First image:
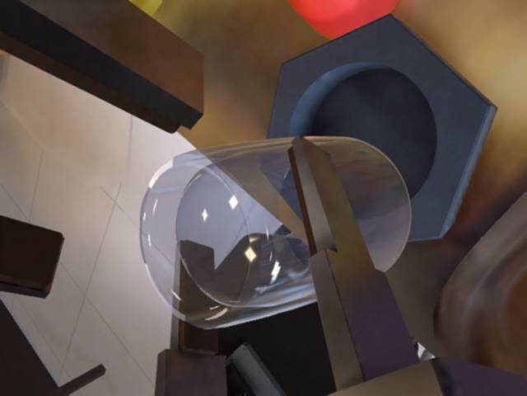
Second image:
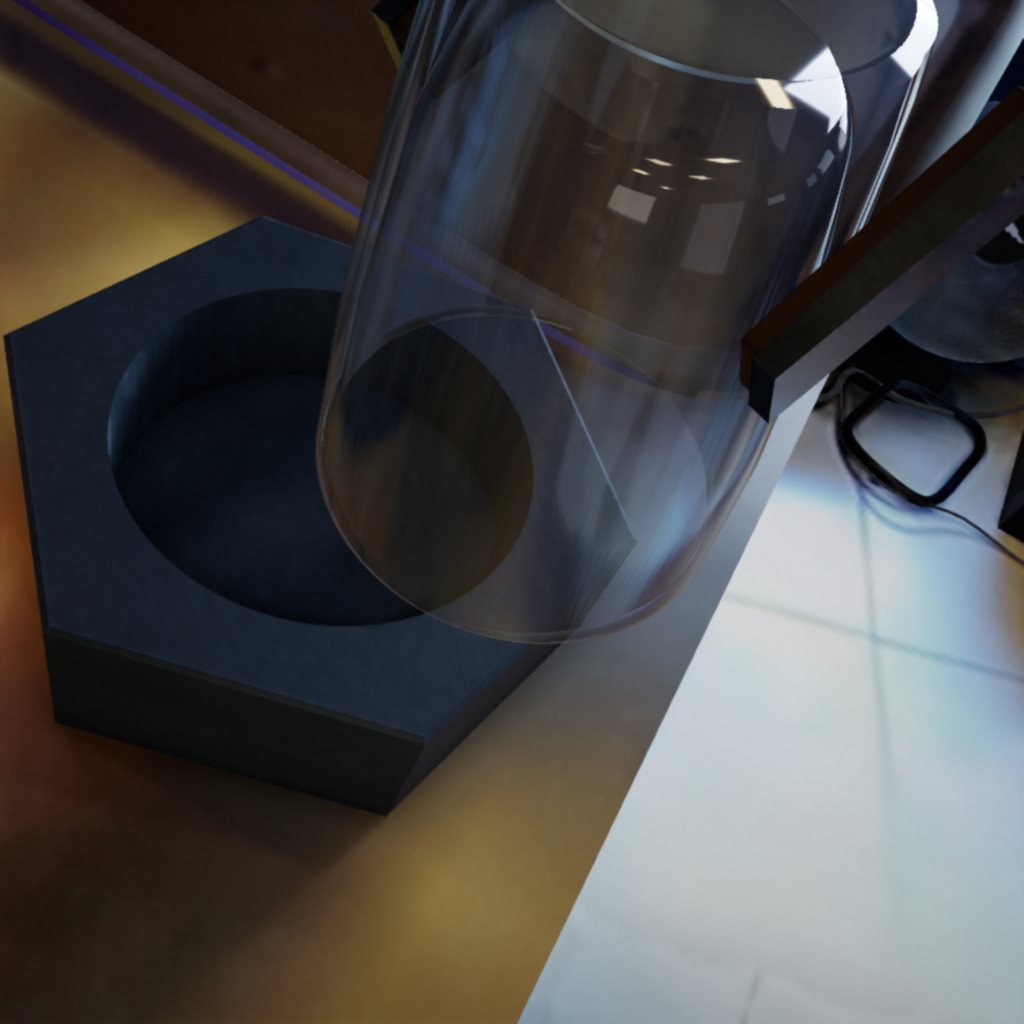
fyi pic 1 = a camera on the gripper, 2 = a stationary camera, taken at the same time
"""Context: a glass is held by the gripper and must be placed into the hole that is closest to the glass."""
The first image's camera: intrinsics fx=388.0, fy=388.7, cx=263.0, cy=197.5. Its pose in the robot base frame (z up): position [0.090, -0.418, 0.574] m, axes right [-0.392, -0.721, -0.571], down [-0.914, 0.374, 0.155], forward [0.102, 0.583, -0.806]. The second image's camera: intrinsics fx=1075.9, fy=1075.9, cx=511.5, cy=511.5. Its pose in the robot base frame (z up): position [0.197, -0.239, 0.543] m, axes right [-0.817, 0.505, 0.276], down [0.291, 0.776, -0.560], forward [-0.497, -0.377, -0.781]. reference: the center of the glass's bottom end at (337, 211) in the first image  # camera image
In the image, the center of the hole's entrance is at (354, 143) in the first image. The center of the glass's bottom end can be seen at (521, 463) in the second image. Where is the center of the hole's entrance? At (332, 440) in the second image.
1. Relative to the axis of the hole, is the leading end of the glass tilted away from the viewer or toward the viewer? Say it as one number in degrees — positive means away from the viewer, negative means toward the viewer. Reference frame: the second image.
4
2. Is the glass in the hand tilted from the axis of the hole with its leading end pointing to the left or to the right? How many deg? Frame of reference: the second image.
4° right
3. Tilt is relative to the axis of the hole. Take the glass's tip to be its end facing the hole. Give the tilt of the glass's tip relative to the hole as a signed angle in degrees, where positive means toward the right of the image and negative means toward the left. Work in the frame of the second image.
+4°
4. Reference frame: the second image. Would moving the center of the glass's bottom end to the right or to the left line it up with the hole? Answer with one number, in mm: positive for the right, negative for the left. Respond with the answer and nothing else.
-36
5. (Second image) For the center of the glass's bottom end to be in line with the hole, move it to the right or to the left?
left
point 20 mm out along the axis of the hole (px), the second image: (348, 370)
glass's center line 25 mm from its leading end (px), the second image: (550, 381)
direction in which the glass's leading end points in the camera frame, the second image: [-0.20, 0.53, 0.82]
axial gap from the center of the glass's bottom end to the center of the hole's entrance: 7 mm
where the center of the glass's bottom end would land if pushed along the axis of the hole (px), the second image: (511, 484)
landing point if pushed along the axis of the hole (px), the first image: (342, 208)
